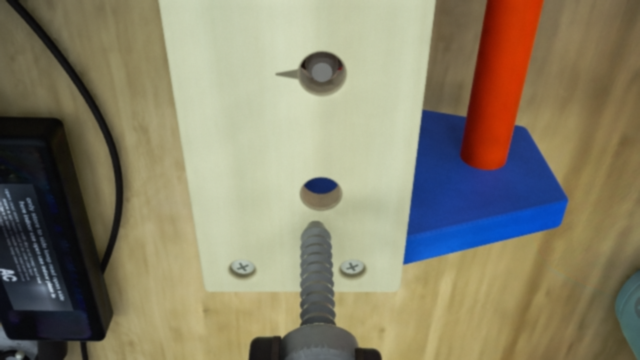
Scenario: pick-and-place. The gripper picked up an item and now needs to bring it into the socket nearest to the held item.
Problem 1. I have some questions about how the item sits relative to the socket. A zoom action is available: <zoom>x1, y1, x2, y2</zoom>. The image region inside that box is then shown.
<zoom>240, 130, 430, 320</zoom>
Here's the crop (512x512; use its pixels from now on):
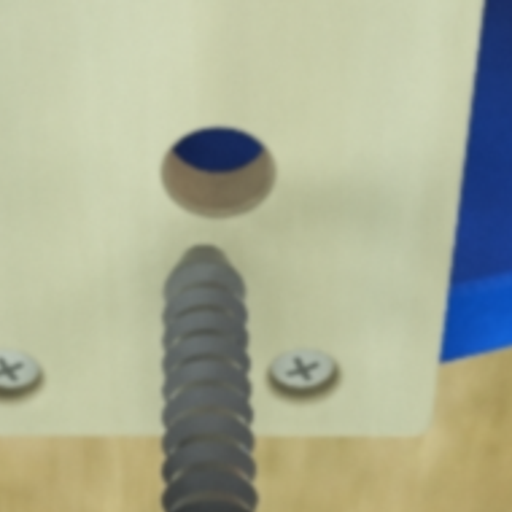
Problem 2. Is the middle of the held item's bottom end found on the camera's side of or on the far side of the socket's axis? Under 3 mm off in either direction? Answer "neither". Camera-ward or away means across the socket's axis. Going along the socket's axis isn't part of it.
far side
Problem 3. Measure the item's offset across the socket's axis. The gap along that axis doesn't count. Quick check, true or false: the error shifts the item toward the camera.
False
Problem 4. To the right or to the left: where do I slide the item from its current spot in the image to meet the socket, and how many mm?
To the right, 1.7 mm
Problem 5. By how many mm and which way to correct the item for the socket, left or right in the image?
1.7 mm right
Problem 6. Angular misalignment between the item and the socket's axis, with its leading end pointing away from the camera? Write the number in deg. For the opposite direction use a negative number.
-4
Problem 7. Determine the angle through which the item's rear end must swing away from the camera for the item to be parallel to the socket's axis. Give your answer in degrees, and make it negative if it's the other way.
-4
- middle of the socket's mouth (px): (218, 173)
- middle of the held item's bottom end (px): (203, 262)
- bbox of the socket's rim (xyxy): [165, 130, 271, 215]
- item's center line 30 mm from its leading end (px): (209, 482)
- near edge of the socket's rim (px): (218, 130)
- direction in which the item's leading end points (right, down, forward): [-0.02, -0.64, 0.77]
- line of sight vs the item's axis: 44°
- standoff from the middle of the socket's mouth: 10.2 mm
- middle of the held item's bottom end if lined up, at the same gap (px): (219, 230)
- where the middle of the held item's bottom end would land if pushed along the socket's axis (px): (203, 205)
